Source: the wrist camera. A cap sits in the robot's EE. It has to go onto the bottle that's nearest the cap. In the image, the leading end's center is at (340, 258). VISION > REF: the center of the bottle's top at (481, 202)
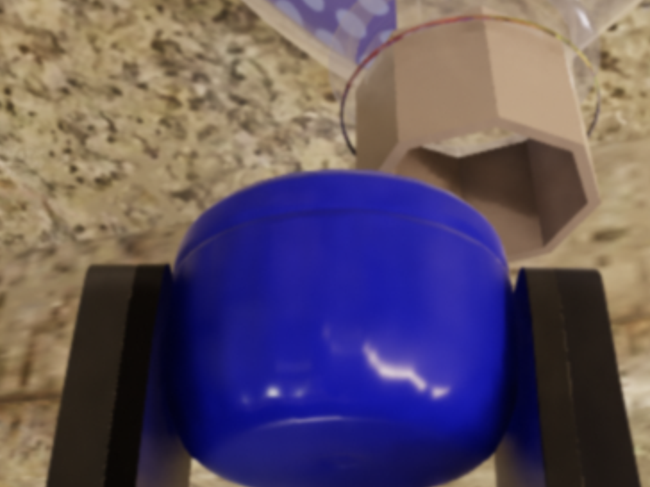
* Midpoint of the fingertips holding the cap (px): (340, 333)
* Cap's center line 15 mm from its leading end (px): (341, 403)
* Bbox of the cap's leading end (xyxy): [178, 162, 502, 329]
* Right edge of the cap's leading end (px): (503, 248)
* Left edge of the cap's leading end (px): (182, 265)
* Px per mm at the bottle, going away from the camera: 5.8
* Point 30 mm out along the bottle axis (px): (506, 464)
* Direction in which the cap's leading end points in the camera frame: [-0.01, -0.80, 0.60]
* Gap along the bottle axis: 10.4 mm
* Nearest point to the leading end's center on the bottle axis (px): (489, 283)
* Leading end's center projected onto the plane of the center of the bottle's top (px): (341, 174)

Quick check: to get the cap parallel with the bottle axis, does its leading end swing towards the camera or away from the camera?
Away

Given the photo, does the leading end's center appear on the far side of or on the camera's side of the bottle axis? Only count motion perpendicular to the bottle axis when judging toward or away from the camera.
Camera's side

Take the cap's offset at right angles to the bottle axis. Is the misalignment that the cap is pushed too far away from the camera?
No

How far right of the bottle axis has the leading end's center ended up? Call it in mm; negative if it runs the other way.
-14.5

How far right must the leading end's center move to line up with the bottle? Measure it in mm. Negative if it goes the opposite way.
+14.5
